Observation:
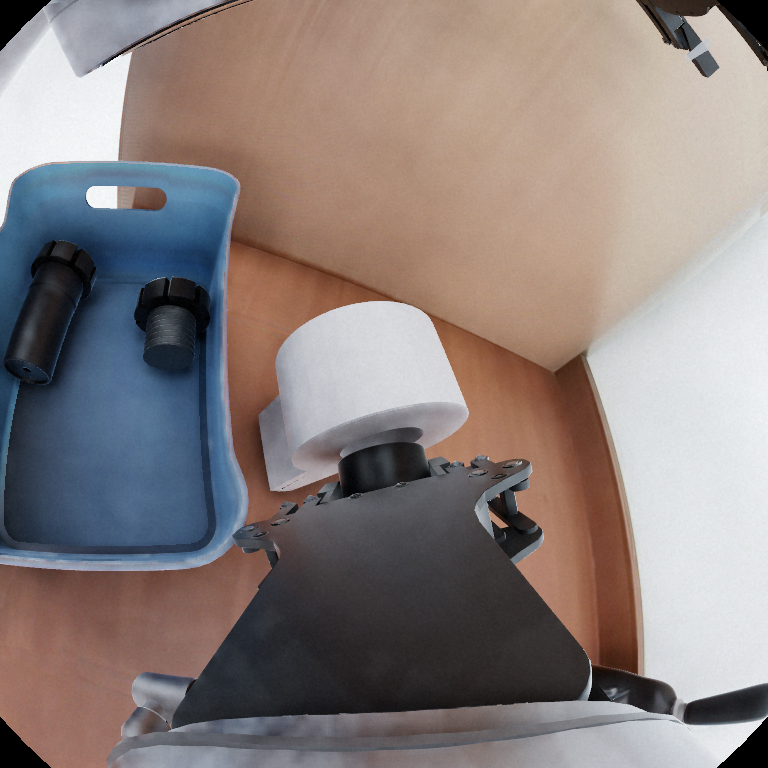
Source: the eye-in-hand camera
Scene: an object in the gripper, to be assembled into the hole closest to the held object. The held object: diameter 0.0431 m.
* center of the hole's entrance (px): (382, 444)
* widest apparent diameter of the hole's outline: 86 px
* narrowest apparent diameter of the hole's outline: 23 px
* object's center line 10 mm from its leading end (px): (385, 477)
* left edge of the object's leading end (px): (338, 467)
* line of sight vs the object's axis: 73°
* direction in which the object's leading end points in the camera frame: [-0.20, -0.85, 0.48]
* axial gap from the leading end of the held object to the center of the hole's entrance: 7.8 mm
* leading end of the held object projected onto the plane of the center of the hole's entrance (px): (376, 443)
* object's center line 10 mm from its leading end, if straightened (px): (386, 477)

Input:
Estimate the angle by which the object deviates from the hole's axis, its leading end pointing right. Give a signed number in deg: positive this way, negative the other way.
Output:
4

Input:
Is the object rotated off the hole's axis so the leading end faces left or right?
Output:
right

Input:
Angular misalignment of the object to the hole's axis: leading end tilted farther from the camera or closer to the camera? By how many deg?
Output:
farther, 4°

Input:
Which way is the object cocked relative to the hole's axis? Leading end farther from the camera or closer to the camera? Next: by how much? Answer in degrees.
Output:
farther, 4°

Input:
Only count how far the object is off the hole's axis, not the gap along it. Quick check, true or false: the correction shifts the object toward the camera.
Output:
False

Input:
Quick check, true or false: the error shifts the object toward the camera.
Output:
True
